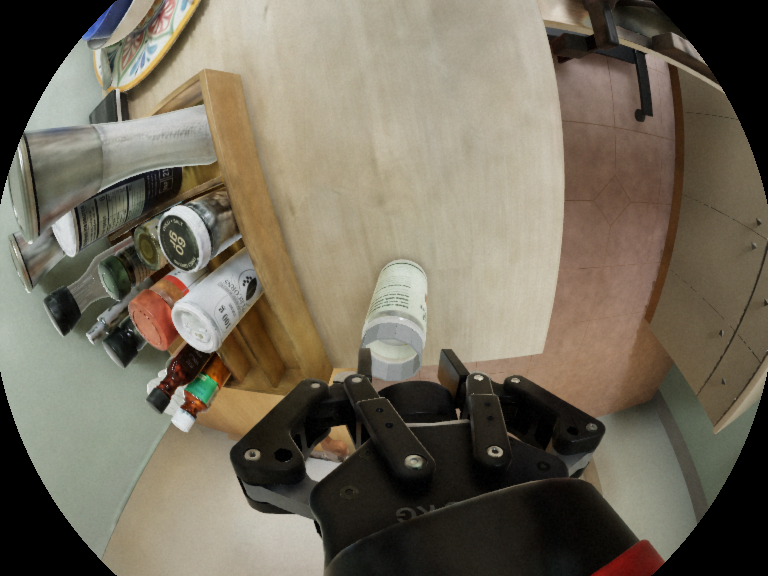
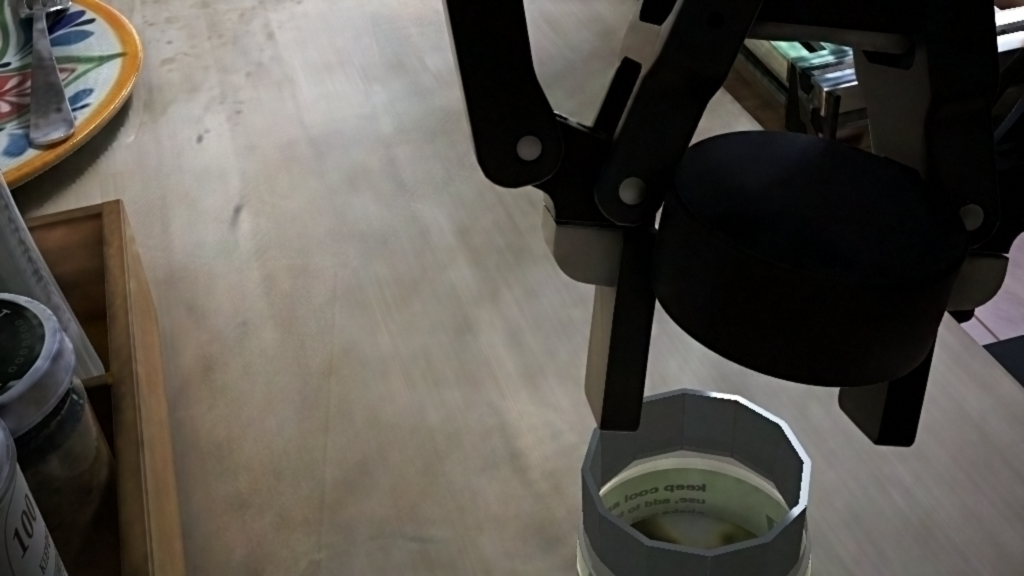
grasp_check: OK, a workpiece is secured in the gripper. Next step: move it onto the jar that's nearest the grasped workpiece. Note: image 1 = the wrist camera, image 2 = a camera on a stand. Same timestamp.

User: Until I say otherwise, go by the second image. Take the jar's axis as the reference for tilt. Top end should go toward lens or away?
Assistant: toward
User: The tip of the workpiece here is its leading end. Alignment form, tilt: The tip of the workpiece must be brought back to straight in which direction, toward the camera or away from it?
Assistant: The tip must be brought back 4° away from the camera.
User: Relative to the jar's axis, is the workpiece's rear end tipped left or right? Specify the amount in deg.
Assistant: 9° right
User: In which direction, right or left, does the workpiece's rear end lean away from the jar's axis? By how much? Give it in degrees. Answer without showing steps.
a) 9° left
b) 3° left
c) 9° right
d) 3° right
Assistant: c
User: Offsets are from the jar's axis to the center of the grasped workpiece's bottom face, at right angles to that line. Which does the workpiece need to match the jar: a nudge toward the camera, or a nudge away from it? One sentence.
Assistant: It needs a nudge toward the camera.
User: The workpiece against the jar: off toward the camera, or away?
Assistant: away
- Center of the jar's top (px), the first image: (390, 361)
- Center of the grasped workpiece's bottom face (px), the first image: (409, 407)
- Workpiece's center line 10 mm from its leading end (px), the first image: (411, 422)
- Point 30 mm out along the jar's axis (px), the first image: (384, 397)
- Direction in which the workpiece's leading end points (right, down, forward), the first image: [-0.05, -0.51, 0.86]
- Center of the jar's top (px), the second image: (696, 465)
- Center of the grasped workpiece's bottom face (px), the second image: (788, 297)
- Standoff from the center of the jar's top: 0.0364 m
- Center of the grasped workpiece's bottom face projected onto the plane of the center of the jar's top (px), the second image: (772, 447)
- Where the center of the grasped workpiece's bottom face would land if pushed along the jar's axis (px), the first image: (413, 361)
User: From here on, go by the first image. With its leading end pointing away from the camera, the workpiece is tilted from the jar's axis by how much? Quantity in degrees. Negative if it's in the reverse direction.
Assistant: 1
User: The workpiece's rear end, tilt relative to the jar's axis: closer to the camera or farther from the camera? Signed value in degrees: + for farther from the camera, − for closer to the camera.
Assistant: -1
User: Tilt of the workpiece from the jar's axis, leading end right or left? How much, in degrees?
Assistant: 10° left
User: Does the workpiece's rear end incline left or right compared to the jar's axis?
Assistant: Right
